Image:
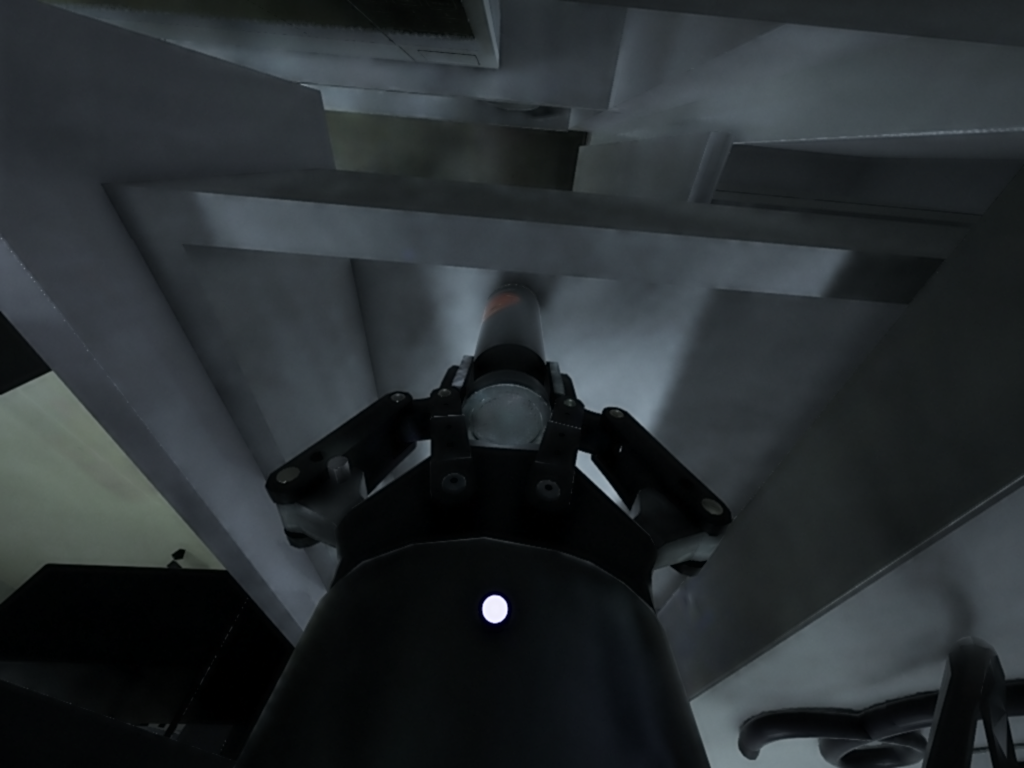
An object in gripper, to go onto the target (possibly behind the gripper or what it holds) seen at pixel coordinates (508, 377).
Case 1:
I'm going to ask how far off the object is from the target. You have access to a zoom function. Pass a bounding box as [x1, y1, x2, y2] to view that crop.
[420, 300, 610, 490]
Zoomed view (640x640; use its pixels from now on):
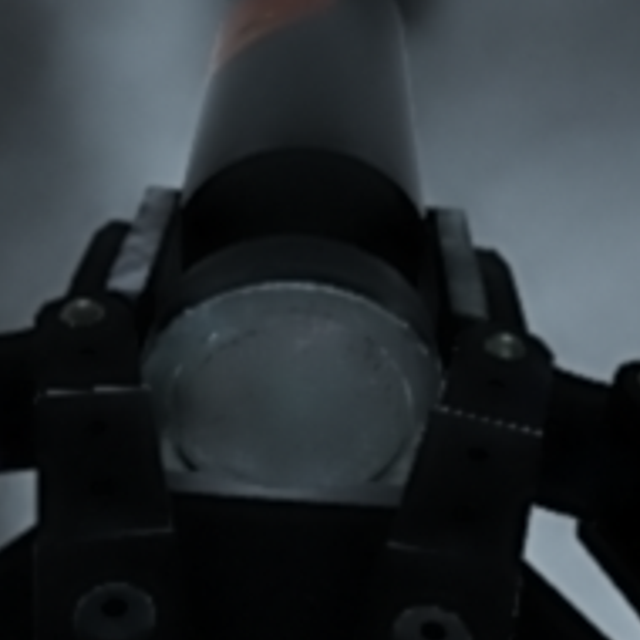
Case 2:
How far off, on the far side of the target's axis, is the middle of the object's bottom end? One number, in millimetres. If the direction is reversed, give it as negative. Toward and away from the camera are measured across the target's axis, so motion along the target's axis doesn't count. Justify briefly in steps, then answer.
Leading end at [291, 361], target at [299, 261]
Gap along the axis ≈ 22.0 mm
Pushed straight on, it lands at [295, 272]
Its miss has a component of 11.0 px to the far side
Scale that way ≈ 5.27 px/mm
Offset = 11.0 / 5.27 = 2.1 mm
So: 2.1
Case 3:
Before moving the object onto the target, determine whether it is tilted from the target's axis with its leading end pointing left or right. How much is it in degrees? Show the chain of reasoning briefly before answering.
Leading end at [291, 361]
10 mm back along its center line: [289, 405]
If it were straight, that would be at [289, 408]
The difference has a component of 0.3 px left
At about 7.52 px/mm, that's 0.3 / 7.52 = 0.0 mm
Its rear end leans asin(0.0 / 10) = 0° that way
So: 0°
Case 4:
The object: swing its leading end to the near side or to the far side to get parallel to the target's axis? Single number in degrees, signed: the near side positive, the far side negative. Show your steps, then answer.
If it were straight, the object would be seen about 39° from end-on
It's seen about 36° from end-on
Its rear end leans 39 - 36 = 3° to the near side, so its leading end points to the far side
So: 3
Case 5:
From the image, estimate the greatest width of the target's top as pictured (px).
260
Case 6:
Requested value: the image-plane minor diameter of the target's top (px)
212
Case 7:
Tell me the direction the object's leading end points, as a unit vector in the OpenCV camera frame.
[0.01, -0.52, 0.85]
